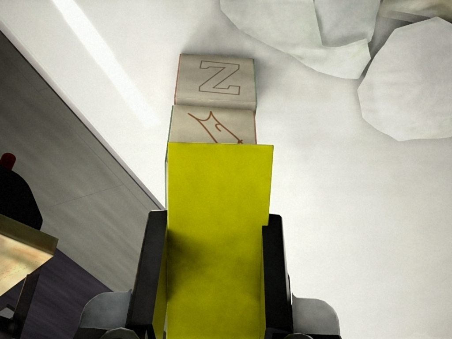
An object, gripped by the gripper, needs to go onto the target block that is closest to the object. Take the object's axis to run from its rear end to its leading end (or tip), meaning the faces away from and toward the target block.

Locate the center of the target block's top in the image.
[209, 194]

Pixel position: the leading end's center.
[218, 220]

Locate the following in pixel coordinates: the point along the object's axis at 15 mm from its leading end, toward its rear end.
[216, 256]

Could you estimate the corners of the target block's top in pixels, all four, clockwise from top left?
[163, 162], [259, 168], [247, 222], [164, 217]

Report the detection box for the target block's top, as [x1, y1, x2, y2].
[163, 162, 259, 222]

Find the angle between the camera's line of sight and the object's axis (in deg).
44

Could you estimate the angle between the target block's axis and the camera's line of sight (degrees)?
51

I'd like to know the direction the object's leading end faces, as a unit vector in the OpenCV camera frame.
[0.01, -0.61, 0.79]

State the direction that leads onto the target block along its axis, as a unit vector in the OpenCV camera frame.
[0.00, -0.74, 0.68]

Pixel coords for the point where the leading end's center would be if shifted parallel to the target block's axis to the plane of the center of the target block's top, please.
[218, 190]

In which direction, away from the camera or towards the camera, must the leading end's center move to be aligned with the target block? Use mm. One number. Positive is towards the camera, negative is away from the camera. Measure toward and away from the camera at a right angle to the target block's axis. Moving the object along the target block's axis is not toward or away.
-2

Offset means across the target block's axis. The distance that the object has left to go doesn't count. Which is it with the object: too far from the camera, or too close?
Too close to the camera, 2 mm.

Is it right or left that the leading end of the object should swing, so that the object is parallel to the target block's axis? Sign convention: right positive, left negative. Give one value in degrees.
-1

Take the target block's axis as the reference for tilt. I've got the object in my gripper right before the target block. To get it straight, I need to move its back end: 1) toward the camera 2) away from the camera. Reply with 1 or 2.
2

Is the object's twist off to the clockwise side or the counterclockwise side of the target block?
counterclockwise

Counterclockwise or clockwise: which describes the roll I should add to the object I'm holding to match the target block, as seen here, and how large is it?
Clockwise, 3°.

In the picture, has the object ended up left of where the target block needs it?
No

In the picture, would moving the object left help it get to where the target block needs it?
Yes

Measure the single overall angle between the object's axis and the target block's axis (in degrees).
10
